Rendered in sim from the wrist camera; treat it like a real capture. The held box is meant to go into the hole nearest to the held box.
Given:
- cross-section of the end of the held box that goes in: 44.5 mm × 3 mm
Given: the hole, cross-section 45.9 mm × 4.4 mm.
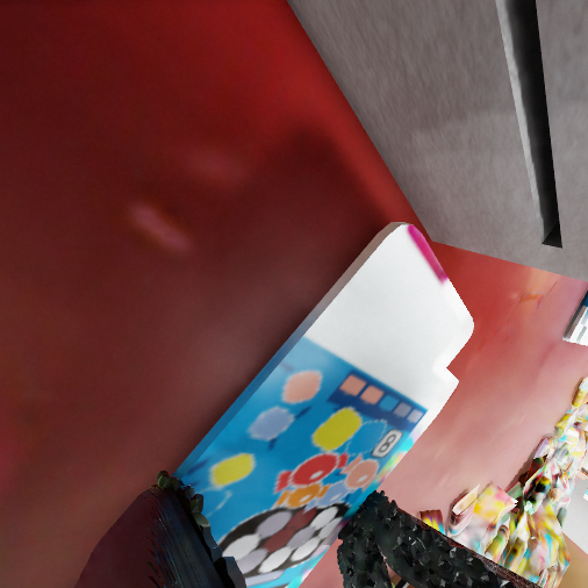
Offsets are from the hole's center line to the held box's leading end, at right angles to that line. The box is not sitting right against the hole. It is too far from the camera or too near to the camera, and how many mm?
Too far from the camera, by 26.6 mm.

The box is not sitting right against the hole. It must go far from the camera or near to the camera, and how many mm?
Near to the camera, by 26.6 mm.

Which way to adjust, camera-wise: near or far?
Near.

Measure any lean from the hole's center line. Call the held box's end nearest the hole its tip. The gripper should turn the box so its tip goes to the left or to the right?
So the tip goes to the left.
